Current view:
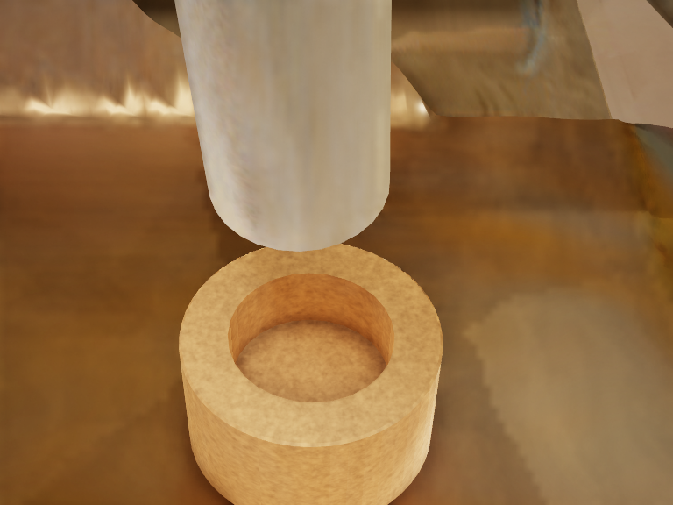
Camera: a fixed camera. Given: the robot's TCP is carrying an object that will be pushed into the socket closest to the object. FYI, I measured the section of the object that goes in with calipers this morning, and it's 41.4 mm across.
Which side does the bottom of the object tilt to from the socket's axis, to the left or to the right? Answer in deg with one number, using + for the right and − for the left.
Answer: 1

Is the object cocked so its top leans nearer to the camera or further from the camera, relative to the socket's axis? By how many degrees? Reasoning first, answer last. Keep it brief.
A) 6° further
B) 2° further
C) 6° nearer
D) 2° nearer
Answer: If it were straight, the object would be seen about 47° from end-on
It's seen about 41° from end-on
Its top leans 47 - 41 = 6° nearer to the camera, so its bottom points further from the camera
Answer: C

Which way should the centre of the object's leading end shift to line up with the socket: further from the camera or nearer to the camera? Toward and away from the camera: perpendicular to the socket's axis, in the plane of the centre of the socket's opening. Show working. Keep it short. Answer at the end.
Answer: Bottom at (299, 181), socket at (311, 334)
Gap along the axis ≈ 49.8 mm
Pushed straight in, it lands at (299, 323)
Its miss has a component of 11.5 px further from the camera
Scale that way ≈ 3.03 px/mm
Offset = 11.5 / 3.03 = 3.8 mm
Answer: nearer
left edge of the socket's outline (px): (227, 334)
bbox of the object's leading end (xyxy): [208, 115, 389, 253]
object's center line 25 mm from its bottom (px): (295, 102)
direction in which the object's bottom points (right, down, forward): [0.00, 0.61, 0.79]
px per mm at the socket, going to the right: 3.9
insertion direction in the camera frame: [-0.02, 0.69, 0.73]
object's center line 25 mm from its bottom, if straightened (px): (298, 94)
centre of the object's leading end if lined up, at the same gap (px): (312, 193)
